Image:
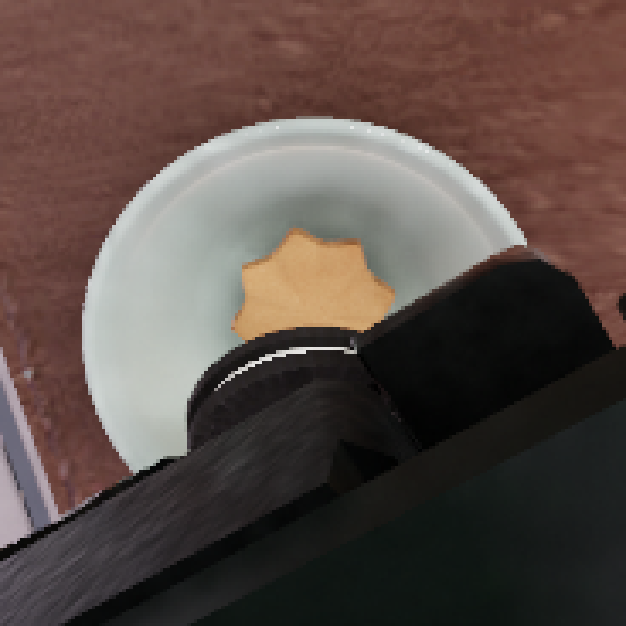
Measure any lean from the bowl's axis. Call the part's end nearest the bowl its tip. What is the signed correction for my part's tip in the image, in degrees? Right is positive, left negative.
12°

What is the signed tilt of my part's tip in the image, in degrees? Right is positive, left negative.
-12°

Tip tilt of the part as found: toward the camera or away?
As found, the tip is tilted 23° toward the camera.

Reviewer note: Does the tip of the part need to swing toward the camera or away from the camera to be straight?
The tip needs to swing 23° away from the camera.

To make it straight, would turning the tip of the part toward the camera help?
No
